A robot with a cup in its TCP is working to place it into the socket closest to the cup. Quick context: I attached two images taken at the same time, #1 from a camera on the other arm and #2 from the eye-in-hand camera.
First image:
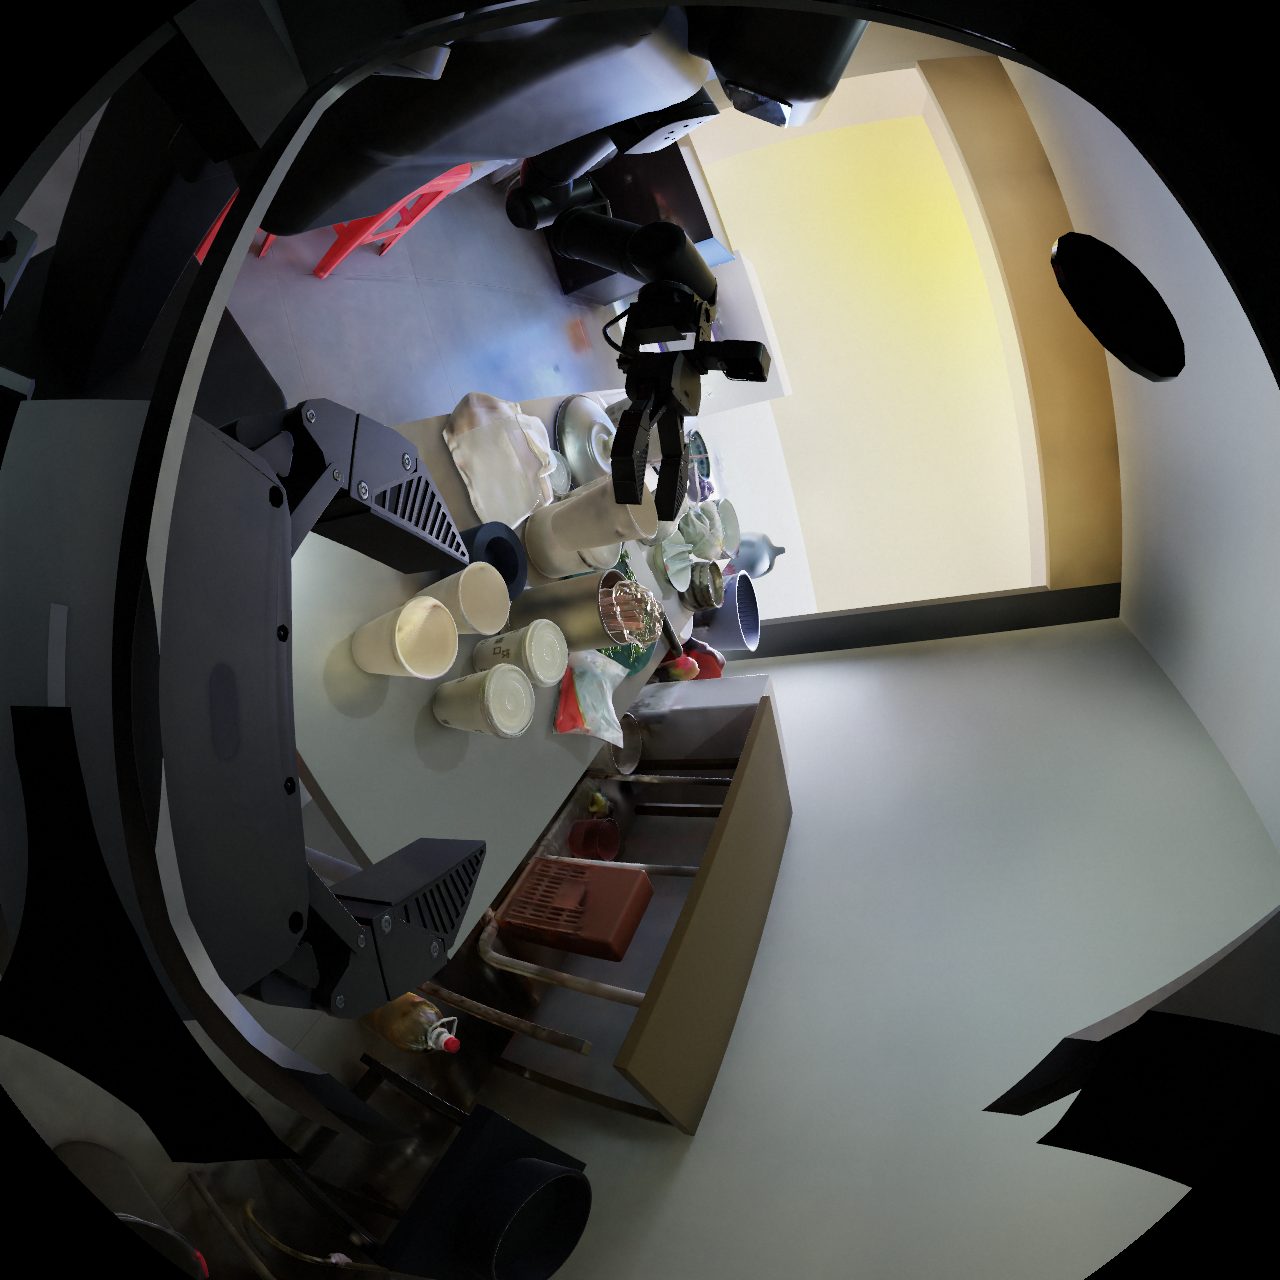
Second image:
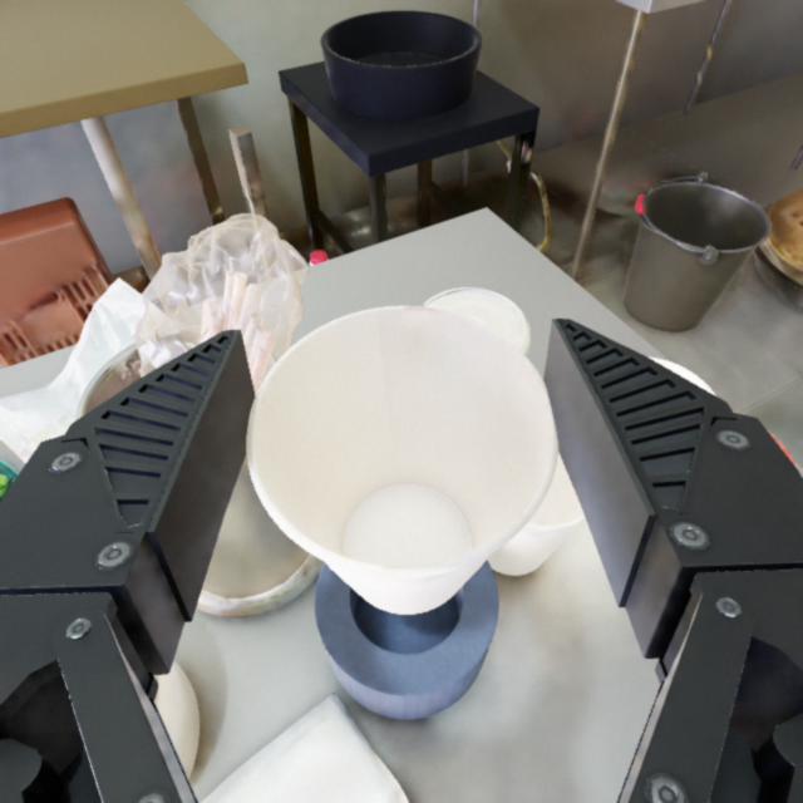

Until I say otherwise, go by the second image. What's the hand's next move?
Tilt the cup's tail end 6° farther from the camera, pivoting on its leading end. Move the cup 17 mm farther from the camera. Then guide it straight in.
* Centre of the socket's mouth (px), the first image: (502, 561)
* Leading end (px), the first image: (564, 530)
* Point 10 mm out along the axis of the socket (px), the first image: (508, 559)
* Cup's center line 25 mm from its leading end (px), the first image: (582, 523)
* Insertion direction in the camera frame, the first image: [-0.88, 0.11, 0.45]
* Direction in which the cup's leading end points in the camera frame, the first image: [-0.88, 0.21, 0.43]
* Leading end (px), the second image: (406, 547)
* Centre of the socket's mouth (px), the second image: (406, 594)
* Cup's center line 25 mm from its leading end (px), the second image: (405, 525)
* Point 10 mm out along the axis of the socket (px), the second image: (406, 587)
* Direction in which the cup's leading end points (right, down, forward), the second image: [0.02, 0.55, 0.84]
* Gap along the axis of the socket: 97 mm
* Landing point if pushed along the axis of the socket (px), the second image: (407, 626)
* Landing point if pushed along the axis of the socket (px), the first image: (501, 547)
